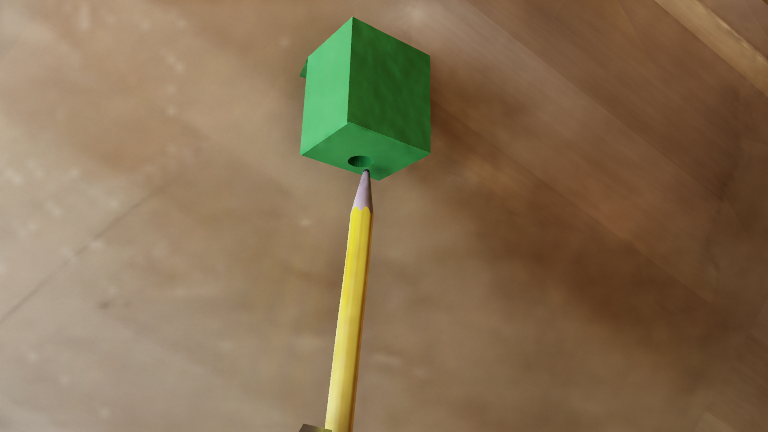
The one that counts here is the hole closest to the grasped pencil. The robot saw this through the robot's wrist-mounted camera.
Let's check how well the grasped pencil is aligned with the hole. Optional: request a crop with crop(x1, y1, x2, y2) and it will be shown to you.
crop(270, 110, 420, 260)
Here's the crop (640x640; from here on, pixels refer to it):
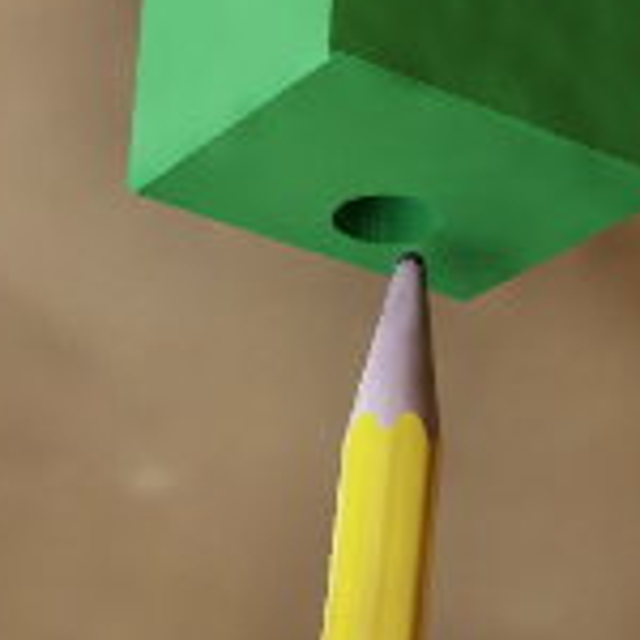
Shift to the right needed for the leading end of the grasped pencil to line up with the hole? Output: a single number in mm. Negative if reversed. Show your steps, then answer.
Leading end at (412, 253), hole at (387, 220)
Gap along the axis ≈ 1.7 mm
Pushed straight in, it lands at (413, 232)
Its miss has a component of 26.2 px to the right
Scale that way ≈ 13.37 px/mm
Offset = 26.2 / 13.37 = 2.0 mm
So: -2.0
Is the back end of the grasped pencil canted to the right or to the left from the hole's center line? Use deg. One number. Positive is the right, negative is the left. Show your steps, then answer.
Leading end at (412, 253)
20 mm back along its center line: (385, 485)
If it were straight, that would be at (402, 505)
The difference has a component of 18.0 px to the left
At about 13.96 px/mm, that's 18.0 / 13.96 = 1.3 mm
Its back end leans asin(1.3 / 20) = 4° that way, so its leading end points to the right
So: -4
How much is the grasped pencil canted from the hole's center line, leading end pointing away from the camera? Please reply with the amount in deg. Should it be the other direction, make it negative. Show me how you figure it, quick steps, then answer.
If it were straight, the grasped pencil would be seen about 65° from end-on
It's seen about 56° from end-on
Its back end leans 65 - 56 = 9° nearer to the camera, so its leading end points further from the camera
So: 9
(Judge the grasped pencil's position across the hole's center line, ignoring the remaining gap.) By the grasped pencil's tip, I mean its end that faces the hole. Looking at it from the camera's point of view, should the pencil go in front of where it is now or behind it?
front
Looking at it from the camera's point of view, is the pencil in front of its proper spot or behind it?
behind
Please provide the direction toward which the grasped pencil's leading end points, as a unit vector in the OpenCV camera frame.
[0.08, -0.86, 0.50]
